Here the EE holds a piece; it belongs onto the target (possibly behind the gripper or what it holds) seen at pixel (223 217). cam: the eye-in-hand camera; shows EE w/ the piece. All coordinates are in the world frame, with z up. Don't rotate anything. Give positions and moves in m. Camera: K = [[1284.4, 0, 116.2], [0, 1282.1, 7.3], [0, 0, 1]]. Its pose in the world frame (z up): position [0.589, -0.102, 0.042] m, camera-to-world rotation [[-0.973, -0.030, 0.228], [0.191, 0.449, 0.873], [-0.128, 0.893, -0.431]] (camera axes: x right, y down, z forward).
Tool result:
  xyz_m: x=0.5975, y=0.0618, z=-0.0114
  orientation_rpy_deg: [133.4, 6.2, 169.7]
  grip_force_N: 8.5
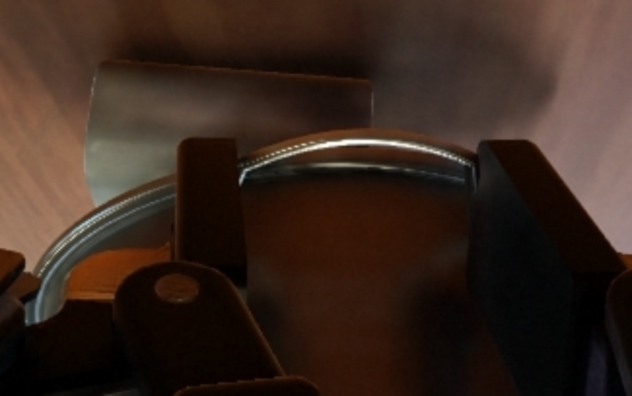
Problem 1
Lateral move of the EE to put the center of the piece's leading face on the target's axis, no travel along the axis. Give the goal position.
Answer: x=0.6133, y=0.0615, z=-0.0114
